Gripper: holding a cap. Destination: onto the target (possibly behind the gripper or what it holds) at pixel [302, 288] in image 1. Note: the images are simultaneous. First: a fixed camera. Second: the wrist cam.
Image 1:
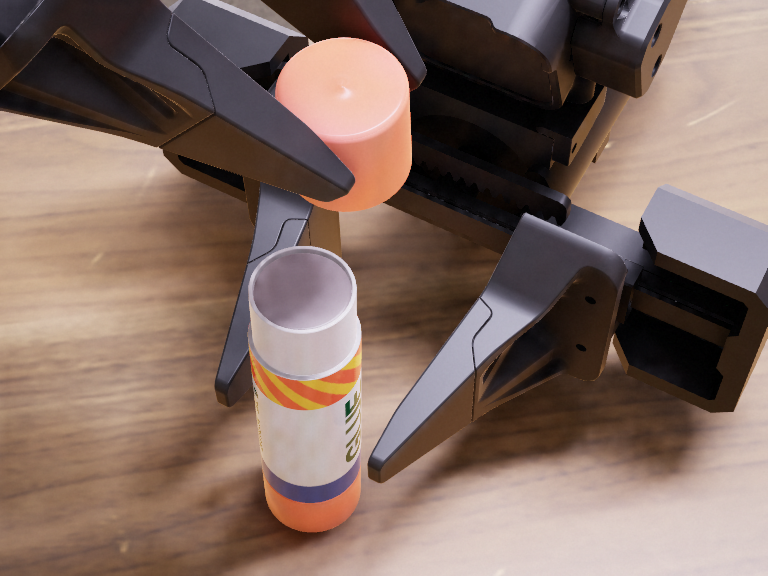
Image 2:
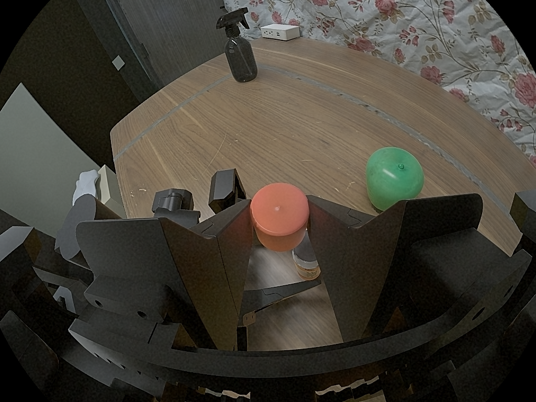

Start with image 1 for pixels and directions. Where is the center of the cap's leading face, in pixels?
[348, 159]
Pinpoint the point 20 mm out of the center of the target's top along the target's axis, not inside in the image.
[299, 233]
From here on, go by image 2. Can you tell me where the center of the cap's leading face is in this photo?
[280, 227]
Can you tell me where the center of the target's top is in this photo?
[309, 245]
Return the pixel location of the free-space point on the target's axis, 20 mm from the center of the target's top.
[310, 235]
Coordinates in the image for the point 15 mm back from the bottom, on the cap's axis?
[280, 216]
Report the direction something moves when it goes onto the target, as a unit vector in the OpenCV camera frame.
[0.18, 0.47, 0.86]
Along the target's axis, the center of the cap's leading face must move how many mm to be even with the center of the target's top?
30 mm
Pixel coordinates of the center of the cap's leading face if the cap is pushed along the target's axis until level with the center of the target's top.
[286, 243]
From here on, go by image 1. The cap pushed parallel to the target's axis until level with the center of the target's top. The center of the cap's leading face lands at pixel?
[348, 245]
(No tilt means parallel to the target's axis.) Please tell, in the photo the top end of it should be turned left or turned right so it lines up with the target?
right
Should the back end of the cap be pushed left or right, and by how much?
Right, 3°
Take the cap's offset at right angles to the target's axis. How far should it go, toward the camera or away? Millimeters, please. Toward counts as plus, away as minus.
+12 mm
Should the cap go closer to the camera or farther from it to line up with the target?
Closer
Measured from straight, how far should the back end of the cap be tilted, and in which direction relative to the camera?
6°, away from the camera
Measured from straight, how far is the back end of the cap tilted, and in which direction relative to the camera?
6°, toward the camera
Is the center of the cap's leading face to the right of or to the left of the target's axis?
Right
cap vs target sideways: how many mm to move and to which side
11 mm, left
